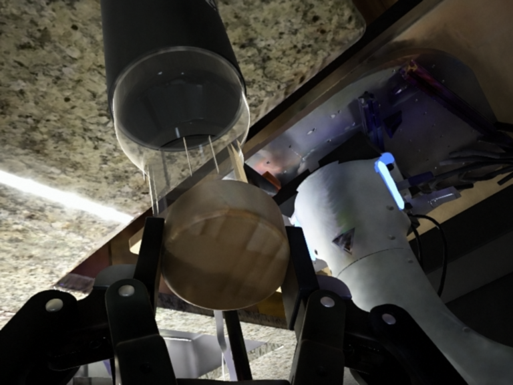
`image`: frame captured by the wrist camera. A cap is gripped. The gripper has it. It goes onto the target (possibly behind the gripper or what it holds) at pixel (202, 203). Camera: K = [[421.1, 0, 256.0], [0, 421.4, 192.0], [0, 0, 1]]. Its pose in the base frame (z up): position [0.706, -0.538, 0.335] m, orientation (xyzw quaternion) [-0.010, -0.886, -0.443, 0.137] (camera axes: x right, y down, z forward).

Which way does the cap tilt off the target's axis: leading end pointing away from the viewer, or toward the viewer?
away
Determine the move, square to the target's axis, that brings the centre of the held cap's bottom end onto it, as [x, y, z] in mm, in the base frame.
[6.8, 0.8, 0.0]
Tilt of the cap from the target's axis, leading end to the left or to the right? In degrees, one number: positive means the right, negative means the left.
8.0
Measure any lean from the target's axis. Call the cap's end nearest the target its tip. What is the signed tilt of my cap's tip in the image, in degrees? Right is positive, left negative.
8.0°
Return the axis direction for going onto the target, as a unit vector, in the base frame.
[0.00, 0.00, -1.00]
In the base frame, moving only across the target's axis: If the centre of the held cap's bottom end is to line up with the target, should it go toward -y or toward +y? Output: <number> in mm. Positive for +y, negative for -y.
0.8
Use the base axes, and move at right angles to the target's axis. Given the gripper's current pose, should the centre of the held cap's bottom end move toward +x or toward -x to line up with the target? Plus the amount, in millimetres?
+x, 6.8 mm
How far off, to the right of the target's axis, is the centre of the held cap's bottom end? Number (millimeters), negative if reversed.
6.9
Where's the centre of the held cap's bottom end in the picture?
(225, 229)
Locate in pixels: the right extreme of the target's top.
(250, 192)
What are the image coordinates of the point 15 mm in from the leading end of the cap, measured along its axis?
(225, 252)
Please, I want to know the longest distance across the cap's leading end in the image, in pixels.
118 px
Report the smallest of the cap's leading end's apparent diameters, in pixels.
94 px
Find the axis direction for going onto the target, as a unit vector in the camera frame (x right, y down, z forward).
[-0.25, -0.78, 0.57]
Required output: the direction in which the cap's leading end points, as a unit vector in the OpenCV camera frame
[-0.08, -0.54, 0.84]
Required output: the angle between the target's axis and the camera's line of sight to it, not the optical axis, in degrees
54.8°
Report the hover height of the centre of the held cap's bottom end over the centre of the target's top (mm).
15.3 mm
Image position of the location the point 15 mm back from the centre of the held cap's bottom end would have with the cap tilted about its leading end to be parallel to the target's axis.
(233, 260)
